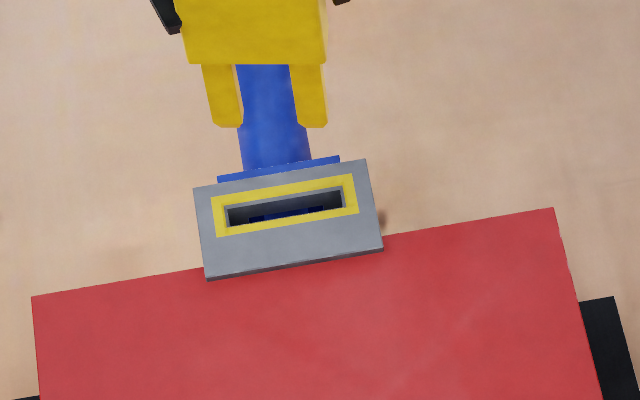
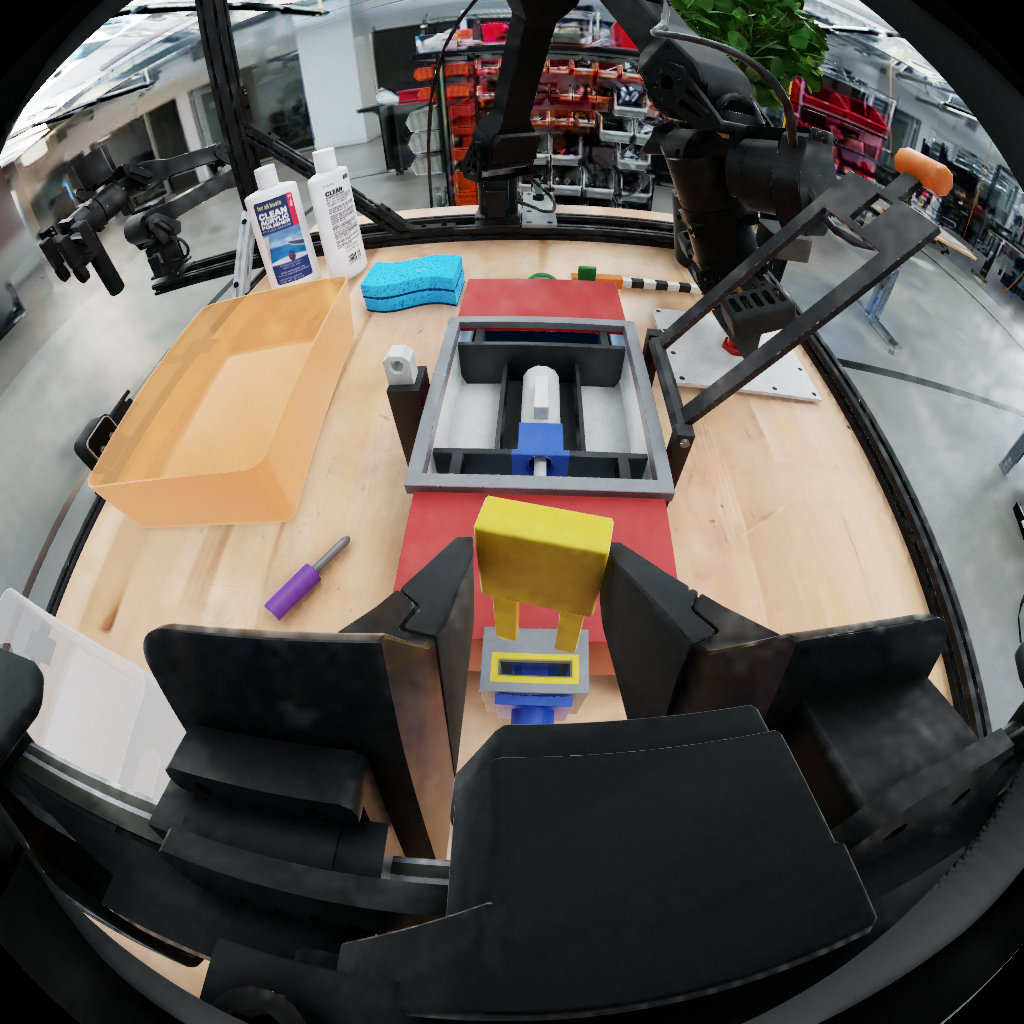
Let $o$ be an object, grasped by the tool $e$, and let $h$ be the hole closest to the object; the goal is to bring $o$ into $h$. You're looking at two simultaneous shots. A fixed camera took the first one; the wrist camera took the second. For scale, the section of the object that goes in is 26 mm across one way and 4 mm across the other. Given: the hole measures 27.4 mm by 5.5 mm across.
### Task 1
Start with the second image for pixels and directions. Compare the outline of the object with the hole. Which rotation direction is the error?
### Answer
Clockwise
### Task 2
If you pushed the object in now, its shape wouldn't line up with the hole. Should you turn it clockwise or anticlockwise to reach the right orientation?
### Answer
Turn it anticlockwise.
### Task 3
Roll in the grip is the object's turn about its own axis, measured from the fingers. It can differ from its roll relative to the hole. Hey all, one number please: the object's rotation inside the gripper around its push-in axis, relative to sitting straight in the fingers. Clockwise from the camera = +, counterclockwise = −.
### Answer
15°
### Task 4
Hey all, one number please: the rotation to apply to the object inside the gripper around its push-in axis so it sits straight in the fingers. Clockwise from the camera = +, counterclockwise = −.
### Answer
-15°
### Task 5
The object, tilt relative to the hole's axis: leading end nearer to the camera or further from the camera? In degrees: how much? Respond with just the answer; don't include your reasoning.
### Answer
nearer, 7°
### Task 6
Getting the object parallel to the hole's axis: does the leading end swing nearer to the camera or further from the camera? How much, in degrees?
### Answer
further, 7°
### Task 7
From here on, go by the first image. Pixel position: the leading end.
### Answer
(272, 125)
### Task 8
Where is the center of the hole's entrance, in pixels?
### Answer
(284, 205)
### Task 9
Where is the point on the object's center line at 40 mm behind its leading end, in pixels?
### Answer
(255, 26)
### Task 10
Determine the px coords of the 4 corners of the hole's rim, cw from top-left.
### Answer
(223, 204), (341, 184), (345, 206), (226, 226)
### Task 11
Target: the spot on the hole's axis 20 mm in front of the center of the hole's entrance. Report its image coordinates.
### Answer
(275, 153)
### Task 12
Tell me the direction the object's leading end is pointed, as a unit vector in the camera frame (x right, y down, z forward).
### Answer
[0.07, 0.49, 0.87]
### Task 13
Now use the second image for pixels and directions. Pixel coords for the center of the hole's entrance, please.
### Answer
(535, 668)
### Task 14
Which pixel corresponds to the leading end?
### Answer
(536, 644)
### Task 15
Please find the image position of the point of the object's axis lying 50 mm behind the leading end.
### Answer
(542, 552)
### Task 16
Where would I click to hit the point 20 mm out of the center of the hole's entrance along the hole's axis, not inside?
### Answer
(536, 652)
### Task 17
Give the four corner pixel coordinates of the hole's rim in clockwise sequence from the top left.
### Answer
(498, 658), (572, 661), (571, 677), (497, 674)
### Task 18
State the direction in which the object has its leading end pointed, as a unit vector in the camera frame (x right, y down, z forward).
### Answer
[0.01, 0.67, 0.74]
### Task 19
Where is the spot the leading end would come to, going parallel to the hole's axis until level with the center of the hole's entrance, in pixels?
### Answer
(534, 668)
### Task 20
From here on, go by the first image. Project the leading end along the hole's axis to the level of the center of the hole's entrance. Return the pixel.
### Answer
(285, 204)
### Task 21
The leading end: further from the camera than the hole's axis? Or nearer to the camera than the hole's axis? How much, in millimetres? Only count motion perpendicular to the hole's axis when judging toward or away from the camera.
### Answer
further, 0.3 mm
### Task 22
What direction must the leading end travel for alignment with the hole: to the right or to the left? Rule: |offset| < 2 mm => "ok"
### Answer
ok
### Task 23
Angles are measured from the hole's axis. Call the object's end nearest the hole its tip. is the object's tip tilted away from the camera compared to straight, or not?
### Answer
yes
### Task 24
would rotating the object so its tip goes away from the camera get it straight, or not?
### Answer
no
